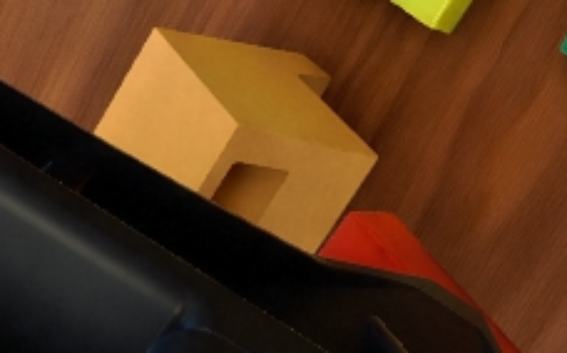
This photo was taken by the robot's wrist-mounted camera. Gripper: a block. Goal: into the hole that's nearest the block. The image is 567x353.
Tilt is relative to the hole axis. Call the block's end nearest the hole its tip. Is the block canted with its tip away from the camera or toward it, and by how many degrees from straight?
Tip toward the camera, 5.6°

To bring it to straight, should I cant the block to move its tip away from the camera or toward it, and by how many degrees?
Tip away from the camera, 5.6°

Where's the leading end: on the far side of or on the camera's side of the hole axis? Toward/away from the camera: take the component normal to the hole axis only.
Camera's side

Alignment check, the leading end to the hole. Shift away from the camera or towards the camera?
Away

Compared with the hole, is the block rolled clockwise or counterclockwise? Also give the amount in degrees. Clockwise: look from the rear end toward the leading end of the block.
Counterclockwise, 0.9°
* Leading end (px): (330, 264)
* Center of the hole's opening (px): (227, 222)
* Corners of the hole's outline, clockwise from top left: (234, 160), (290, 171), (221, 278), (161, 276)
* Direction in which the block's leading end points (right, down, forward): [-0.60, -0.58, 0.55]
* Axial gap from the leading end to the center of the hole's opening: 30.3 mm
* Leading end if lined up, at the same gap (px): (299, 319)
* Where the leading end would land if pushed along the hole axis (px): (253, 171)
